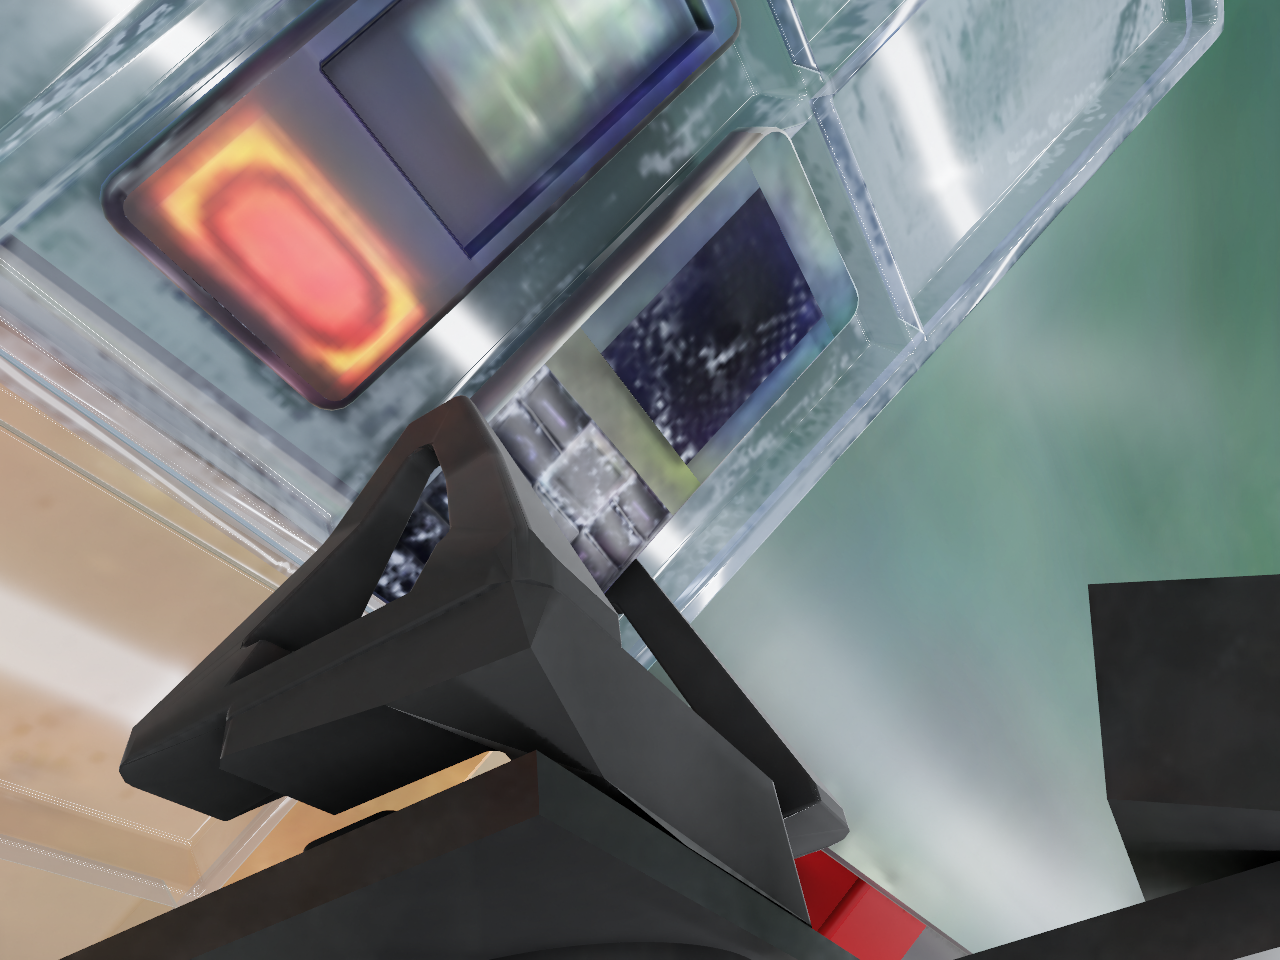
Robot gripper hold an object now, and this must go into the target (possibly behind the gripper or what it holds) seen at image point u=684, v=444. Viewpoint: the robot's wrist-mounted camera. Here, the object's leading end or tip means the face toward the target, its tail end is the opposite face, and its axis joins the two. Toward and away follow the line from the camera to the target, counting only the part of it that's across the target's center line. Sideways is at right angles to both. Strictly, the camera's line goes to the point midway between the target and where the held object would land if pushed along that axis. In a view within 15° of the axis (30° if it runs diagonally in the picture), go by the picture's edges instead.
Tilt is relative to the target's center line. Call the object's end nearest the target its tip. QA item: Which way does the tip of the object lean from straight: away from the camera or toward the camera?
The tip leans 2° toward the camera.

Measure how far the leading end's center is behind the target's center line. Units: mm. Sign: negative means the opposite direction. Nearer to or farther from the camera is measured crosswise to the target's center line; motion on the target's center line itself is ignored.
-35

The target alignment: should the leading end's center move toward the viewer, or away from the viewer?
Away

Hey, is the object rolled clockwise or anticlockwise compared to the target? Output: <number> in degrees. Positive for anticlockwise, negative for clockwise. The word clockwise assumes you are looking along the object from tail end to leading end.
1

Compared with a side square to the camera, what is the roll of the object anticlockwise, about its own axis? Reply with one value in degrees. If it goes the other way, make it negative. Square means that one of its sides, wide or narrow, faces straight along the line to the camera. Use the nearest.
-19
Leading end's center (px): (609, 401)
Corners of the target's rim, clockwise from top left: (816, 113), (915, 351), (570, 731), (357, 576)
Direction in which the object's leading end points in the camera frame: [-0.56, -0.36, 0.75]
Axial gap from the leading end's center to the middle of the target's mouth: 9 mm
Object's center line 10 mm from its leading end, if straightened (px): (632, 413)
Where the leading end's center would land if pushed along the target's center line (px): (589, 390)
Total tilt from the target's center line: 2 deg
